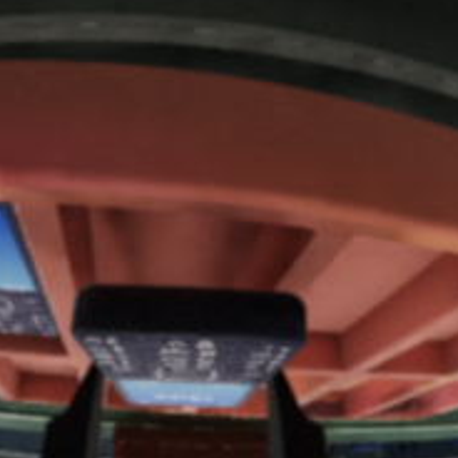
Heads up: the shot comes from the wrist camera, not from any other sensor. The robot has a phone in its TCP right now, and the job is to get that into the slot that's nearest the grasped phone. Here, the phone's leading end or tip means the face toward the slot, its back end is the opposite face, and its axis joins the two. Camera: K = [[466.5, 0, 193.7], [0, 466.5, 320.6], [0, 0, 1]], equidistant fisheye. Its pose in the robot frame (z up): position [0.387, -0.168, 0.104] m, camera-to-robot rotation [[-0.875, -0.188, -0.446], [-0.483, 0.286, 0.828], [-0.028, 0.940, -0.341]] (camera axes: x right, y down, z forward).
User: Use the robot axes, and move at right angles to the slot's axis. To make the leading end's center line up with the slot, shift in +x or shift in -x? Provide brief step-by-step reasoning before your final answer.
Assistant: Move right ≈ -8.3 mm, along [-0.90, -0.44, 0.00]
Move away from the camera ≈ 2.8 mm, along [-0.44, 0.90, 0.00]
x: -8.3 × -0.9 + 2.8 × -0.44 = 6.2 mm
Answer: +x

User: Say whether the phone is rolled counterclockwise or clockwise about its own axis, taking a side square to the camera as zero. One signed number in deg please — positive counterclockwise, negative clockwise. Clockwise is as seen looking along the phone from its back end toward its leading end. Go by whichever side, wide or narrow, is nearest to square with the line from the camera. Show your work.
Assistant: Across its leading end, its midline runs from (116, 346) to (256, 351)
Square to the camera, that would run from (116, 346) to (256, 351)
So it's rolled about 0°
Answer: 0

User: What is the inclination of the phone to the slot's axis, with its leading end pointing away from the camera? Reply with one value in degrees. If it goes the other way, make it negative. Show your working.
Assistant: If it were straight, the phone would be seen about 74° from end-on
It's seen about 76° from end-on
Its back end leans 76 - 74 = 2° away from the camera, so its leading end points towards the camera
Answer: -2

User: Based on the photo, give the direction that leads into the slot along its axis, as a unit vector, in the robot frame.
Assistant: [0.00, 0.00, -1.00]

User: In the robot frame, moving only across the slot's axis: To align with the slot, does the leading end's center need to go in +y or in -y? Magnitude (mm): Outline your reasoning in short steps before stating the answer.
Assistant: Move right ≈ -8.3 mm, along [-0.90, -0.44, 0.00]
Move away from the camera ≈ 2.8 mm, along [-0.44, 0.90, 0.00]
y: -8.3 × -0.44 + 2.8 × 0.9 = 6.2 mm
Answer: 6.2 mm +y

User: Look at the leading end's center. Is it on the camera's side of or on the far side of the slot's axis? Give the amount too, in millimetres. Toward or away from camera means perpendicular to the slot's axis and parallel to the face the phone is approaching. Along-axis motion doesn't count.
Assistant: Hard to tell from this view: probably between 5.0 mm to the camera's side and 6.0 mm to the far side. I'd look again from closer, or from another side.

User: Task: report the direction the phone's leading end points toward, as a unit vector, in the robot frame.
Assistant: [0.02, -0.04, -1.00]

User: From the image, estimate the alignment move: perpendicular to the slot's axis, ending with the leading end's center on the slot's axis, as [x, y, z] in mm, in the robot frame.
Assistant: [6.2, 6.2, 0.0]

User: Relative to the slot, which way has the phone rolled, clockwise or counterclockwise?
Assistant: Counterclockwise
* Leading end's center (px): (186, 349)
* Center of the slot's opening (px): (165, 315)
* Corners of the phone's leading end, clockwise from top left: (81, 277), (301, 286), (235, 381), (133, 377)
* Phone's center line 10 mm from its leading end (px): (185, 376)
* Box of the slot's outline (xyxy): [56, 203, 318, 365]
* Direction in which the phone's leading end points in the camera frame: [0.03, -0.95, 0.30]
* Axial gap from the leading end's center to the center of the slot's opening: 13.7 mm
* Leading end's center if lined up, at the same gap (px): (163, 350)
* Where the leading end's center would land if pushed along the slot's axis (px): (187, 313)
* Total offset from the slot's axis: 8.7 mm
